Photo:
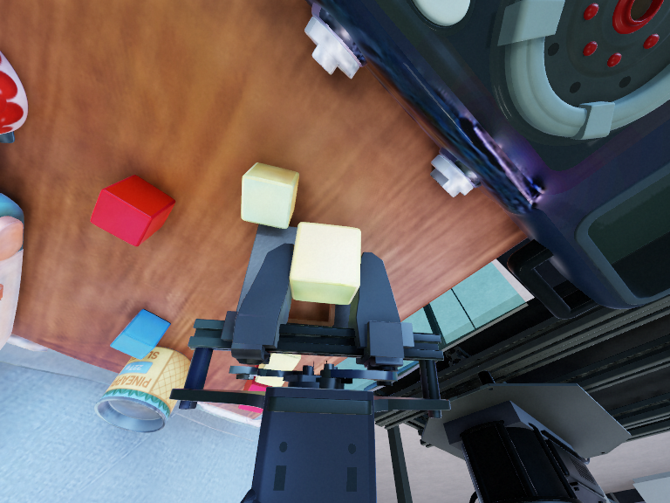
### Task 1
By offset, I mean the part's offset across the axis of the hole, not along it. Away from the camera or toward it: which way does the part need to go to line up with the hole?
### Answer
toward

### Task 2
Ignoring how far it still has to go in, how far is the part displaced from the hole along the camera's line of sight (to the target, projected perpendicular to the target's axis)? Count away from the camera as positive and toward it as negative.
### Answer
+2.7 mm

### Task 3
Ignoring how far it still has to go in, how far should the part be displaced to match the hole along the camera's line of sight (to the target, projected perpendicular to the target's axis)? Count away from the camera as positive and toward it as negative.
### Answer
-2.7 mm

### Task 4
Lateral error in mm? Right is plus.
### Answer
10.4 mm
